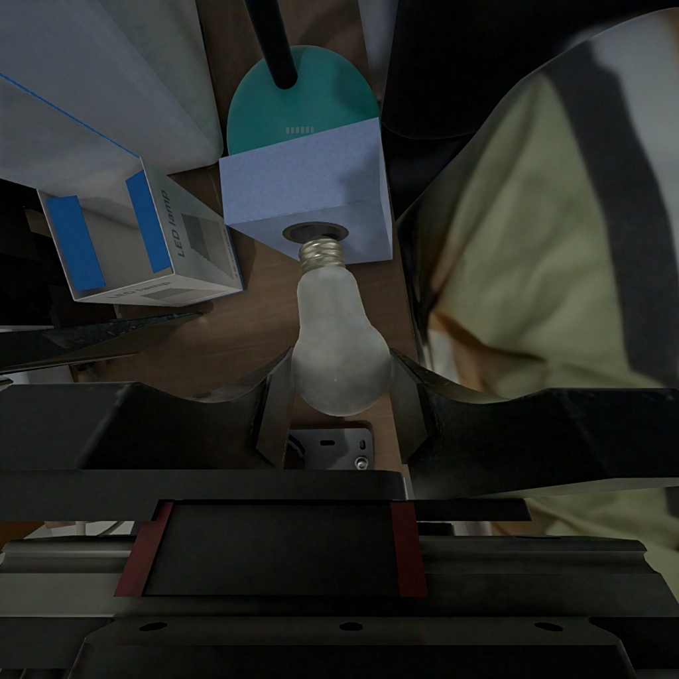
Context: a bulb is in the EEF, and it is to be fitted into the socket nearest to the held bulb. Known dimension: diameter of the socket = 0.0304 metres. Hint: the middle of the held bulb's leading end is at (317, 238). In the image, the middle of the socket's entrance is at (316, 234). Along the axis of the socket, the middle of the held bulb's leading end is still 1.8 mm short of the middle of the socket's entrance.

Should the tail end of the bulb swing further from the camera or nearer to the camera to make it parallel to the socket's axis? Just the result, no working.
Further
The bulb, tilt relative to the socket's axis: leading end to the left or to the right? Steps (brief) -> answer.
Leading end at (317, 238)
50 mm back along its center line: (333, 322)
If it were straight, that would be at (321, 323)
The difference has a component of 11.2 px to the right
At about 1.68 px/mm, that's 11.2 / 1.68 = 6.7 mm
Its tail end leans asin(6.7 / 50) = 8° that way, so its leading end points to the left
Final answer: Left
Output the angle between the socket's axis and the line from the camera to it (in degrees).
72
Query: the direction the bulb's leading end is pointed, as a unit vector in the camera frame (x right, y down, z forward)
[-0.18, -0.98, 0.02]
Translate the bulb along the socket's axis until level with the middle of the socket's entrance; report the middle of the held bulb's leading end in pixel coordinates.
(317, 235)
